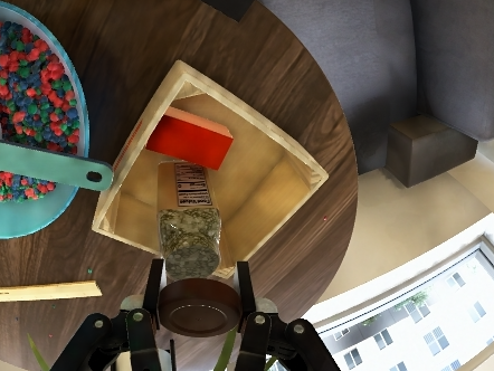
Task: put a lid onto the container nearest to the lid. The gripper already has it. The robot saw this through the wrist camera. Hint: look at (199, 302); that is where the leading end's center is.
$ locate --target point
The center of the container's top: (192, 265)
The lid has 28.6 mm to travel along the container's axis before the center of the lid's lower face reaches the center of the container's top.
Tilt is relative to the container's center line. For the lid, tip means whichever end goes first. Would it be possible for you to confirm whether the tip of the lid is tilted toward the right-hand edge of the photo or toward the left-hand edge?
It is tilted toward the right-hand edge.
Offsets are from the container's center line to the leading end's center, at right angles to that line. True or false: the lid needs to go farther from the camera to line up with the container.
True
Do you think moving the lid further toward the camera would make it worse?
Yes
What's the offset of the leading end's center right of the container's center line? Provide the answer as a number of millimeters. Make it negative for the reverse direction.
1
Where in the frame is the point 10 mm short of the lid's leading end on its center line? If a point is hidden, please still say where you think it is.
(198, 317)
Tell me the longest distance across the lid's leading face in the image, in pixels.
82 px
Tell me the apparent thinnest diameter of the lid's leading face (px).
44 px
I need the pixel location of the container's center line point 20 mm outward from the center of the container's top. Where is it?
(196, 291)
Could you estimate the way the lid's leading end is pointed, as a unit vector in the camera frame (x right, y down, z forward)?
[0.03, -0.66, 0.75]
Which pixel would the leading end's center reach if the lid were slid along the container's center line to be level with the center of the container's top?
(193, 263)
